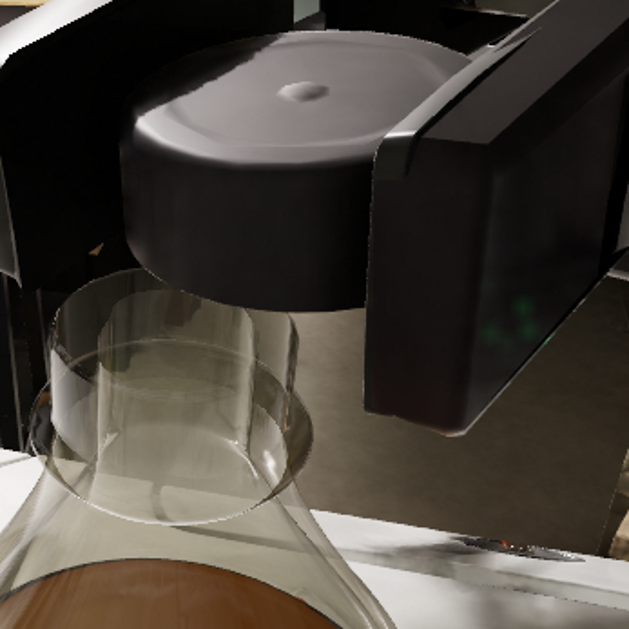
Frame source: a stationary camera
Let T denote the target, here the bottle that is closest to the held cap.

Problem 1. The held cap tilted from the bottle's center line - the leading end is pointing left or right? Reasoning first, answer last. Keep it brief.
Leading end at x=301, y=218
10 mm back along its center line: x=303, y=108
If it were straight, that would be at x=312, y=107
The difference has a component of 9.5 px left
At about 12.8 px/mm, that's 9.5 / 12.8 = 0.7 mm
Its tail end leans asin(0.7 / 10) = 4° that way, so its leading end points right
Answer: right
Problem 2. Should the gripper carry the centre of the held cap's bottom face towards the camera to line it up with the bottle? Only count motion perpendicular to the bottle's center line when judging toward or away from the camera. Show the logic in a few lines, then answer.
Leading end at x=301, y=218, bottle at x=171, y=322
Gap along the axis ≈ 14.0 mm
Pushed straight on, it lands at x=288, y=353
Its miss has a component of 25.1 px towards the camera
Scale that way ≈ 5.73 px/mm
Offset = 25.1 / 5.73 = 4.4 mm
Answer: no
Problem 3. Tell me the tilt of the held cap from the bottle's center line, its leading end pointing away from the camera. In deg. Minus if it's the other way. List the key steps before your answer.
Leading end at x=301, y=218
10 mm back along its center line: x=303, y=108
If it were straight, that would be at x=312, y=107
The difference has a component of 1.0 px towards the camera
At about 4.68 px/mm, that's 1.0 / 4.68 = 0.2 mm
Its tail end leans asin(0.2 / 10) = 1° that way, so its leading end points away from the camera
Answer: 1
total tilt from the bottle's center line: 4 deg
